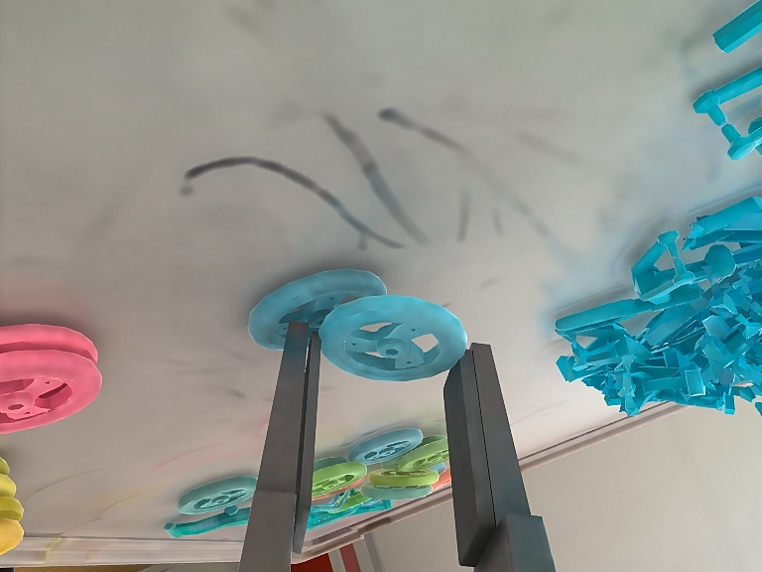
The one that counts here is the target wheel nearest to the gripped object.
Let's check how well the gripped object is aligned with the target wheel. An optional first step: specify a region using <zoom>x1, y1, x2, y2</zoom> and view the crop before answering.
<zoom>160, 110, 540, 490</zoom>
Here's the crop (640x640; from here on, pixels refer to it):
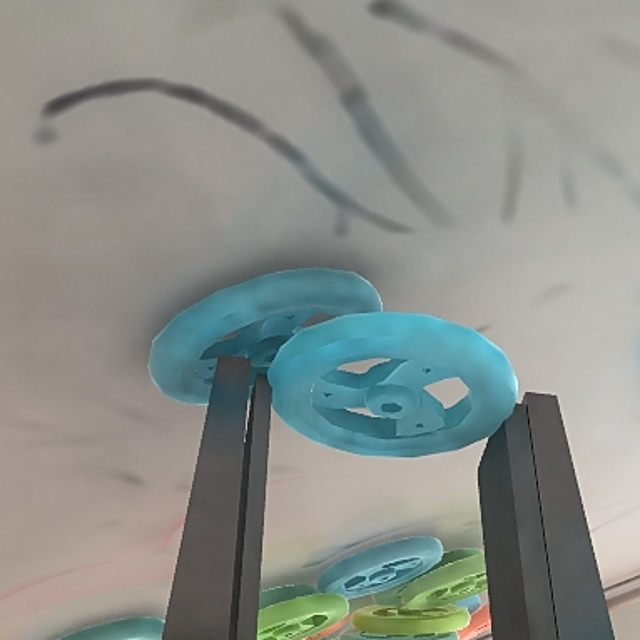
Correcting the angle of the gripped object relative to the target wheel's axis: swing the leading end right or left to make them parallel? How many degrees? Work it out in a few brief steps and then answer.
Leading end at [392, 372]
10 mm back along its center line: [390, 444]
If it were straight, that would be at [418, 446]
The difference has a component of 27.4 px left
At about 8.36 px/mm, that's 27.4 / 8.36 = 3.3 mm
Its tail end leans asin(3.3 / 10) = 19° that way, so its leading end points right
Final answer: 19 degrees left
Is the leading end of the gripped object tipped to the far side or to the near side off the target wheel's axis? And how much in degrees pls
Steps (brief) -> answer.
If it were straight, the gripped object would be seen about 70° from end-on
It's seen about 59° from end-on
Its tail end leans 70 - 59 = 11° to the near side, so its leading end points to the far side
Final answer: 11 degrees to the far side
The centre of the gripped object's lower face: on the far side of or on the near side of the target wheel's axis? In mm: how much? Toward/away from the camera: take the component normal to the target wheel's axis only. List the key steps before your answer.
Leading end at [392, 372], target wheel at [272, 357]
Gap along the axis ≈ 7.5 mm
Pushed straight on, it lands at [373, 319]
Its miss has a component of 3.6 px to the near side
Scale that way ≈ 3.07 px/mm
Offset = 3.6 / 3.07 = 1.2 mm
Final answer: 1.2 mm to the near side
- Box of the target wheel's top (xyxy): [157, 297, 384, 410]
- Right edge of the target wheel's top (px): [385, 319]
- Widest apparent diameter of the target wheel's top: 236 px
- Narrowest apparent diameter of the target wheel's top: 91 px
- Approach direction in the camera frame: [-0.31, -0.86, 0.40]
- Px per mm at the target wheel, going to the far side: 3.1
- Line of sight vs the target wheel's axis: 67 degrees
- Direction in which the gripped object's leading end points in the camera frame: [0.04, -0.83, 0.56]
